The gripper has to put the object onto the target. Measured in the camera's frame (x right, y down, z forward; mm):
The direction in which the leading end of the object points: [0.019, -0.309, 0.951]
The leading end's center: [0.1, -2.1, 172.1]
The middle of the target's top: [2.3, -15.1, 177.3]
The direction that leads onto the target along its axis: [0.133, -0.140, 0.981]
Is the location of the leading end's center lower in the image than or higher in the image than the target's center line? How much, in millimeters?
lower, 12.2 mm
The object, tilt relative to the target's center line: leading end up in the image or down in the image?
up
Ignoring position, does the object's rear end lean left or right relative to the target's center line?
right
